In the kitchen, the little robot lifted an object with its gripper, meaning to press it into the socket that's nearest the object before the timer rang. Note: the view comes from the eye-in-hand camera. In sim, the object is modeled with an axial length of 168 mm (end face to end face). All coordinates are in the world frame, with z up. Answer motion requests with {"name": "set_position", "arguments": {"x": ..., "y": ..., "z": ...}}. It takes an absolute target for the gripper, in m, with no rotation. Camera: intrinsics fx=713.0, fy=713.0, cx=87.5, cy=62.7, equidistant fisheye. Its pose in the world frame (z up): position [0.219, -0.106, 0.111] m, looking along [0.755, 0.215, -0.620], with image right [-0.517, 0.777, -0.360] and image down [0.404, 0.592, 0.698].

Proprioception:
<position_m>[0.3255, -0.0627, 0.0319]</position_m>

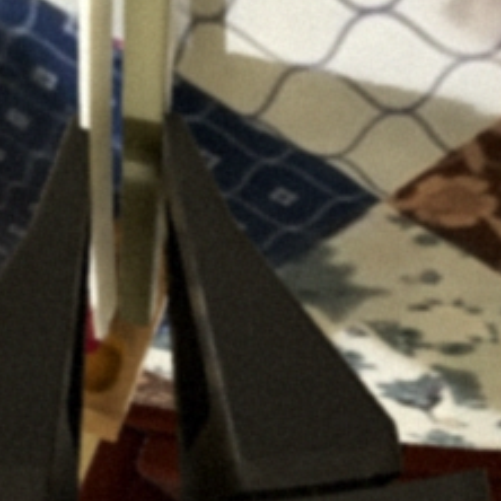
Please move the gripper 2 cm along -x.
{"name": "set_position", "arguments": {"x": 0.3055, "y": -0.0627, "z": 0.0319}}

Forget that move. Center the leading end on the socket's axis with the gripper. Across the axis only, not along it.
{"name": "set_position", "arguments": {"x": 0.3241, "y": -0.0606, "z": 0.0306}}
